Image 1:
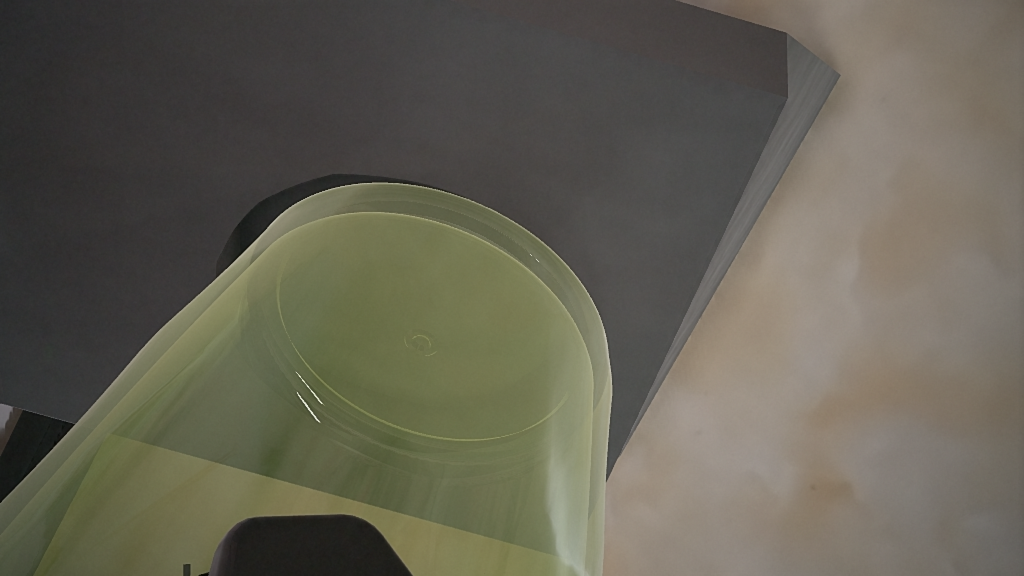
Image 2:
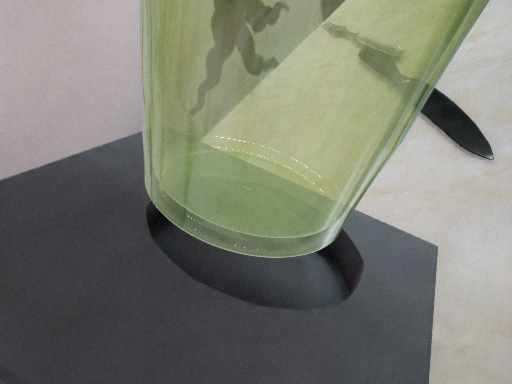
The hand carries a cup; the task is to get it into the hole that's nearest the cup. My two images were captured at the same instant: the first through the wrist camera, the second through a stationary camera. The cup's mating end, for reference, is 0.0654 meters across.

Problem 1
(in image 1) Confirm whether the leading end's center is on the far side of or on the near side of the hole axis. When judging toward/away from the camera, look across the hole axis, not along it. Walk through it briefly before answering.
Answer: Image 1: leading end at (427,329), hole at (399,328)
Image 2: leading end at (245,194), hole at (258,230)
Let g be the gap along the axis, d the offset away from image 1's camera, and s the offset to the right in image 1
s ≈ 4.6 mm
In image 1 it looks -1.3 mm out along the axis: 0.73 g + 0.69 d - 0.01 s = -1.3
In image 2 it looks -7.4 mm across the axis (right is positive): 0.96 d + 0.28 s = -7.4
Solving: g = 6.8 mm, d = -9.0 mm
Answer: near side

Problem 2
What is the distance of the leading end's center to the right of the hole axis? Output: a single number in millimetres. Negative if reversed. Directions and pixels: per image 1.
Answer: 4.6

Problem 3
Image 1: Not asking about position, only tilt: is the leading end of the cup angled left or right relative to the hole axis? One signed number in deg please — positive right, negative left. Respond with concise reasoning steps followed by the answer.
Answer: Leading end at (427,329)
30 mm back along its center line: (368,465)
If it were straight, that would be at (383,469)
The difference has a component of 15.5 px left
At about 6.76 px/mm, that's 15.5 / 6.76 = 2.3 mm
Its tail end leans asin(2.3 / 30) = 4° that way, so its leading end points right
Answer: 4

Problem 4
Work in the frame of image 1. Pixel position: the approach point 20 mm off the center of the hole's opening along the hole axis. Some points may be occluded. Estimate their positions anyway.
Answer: (370,412)

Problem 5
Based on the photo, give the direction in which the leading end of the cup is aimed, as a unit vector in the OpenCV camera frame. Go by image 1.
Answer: [0.24, -0.64, 0.73]

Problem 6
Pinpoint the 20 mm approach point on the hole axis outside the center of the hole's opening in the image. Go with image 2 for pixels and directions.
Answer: (277,173)

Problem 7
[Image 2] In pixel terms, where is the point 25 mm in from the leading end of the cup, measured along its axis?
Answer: (266,122)

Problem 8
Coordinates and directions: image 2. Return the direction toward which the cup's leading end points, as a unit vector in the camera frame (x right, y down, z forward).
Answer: [-0.25, 0.83, 0.50]

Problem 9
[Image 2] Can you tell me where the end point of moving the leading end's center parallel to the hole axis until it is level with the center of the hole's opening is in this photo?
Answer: (239,212)

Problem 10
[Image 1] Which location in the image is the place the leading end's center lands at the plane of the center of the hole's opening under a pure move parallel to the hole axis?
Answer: (436,302)
